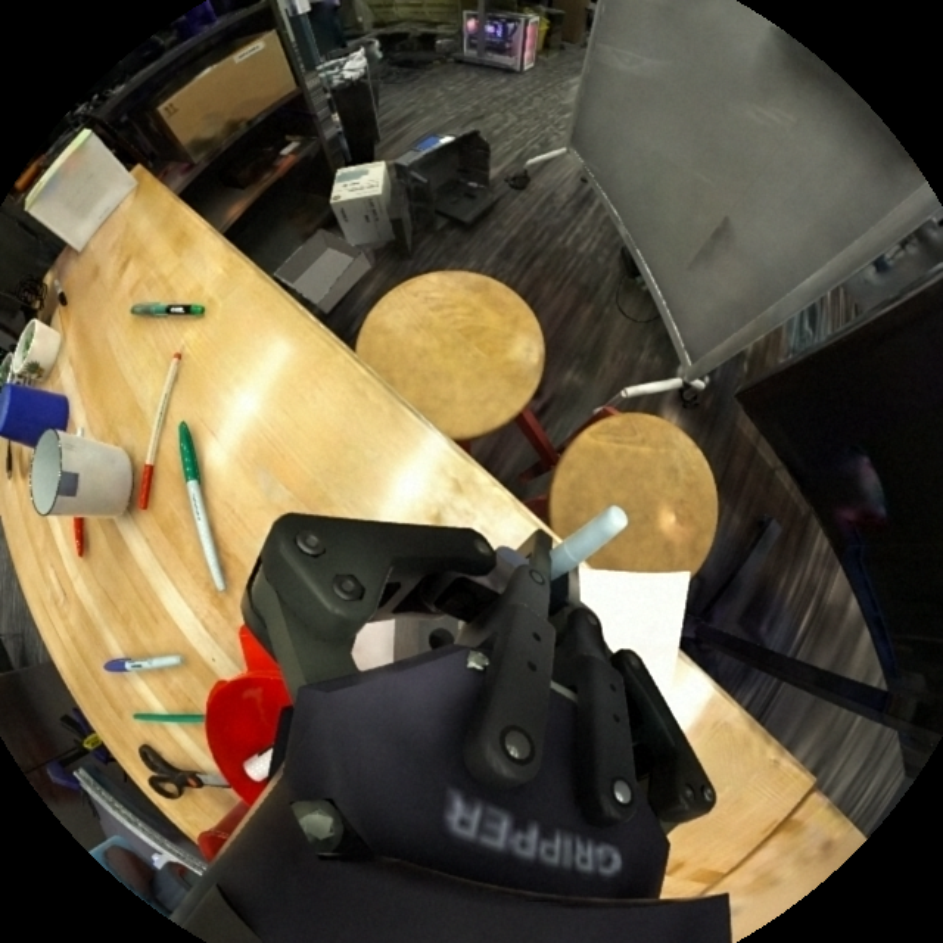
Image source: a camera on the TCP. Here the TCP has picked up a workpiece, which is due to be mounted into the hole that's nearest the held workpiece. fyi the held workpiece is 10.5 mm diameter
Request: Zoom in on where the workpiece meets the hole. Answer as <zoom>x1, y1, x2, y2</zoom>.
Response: <zoom>360, 560, 510, 710</zoom>
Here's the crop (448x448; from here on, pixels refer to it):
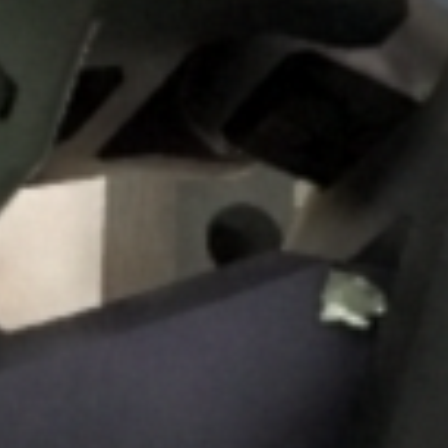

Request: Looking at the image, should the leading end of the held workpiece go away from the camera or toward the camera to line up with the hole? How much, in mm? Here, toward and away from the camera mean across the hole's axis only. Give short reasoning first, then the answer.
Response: Leading end at [297, 205], hole at [246, 243]
Gap along the axis ≈ 18.9 mm
Pushed straight in, it lands at [249, 230]
Its miss has a component of 9.6 px away from the camera
Scale that way ≈ 4.82 px/mm
Offset = 9.6 / 4.82 = 2.0 mm
So: 2.0 mm toward

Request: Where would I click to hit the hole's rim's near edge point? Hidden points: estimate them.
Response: [211, 261]

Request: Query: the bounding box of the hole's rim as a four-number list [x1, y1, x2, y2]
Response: [206, 203, 284, 284]

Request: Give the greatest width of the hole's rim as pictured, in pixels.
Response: 85

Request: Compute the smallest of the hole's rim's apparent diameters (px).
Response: 75

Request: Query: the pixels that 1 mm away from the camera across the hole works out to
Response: 4.8
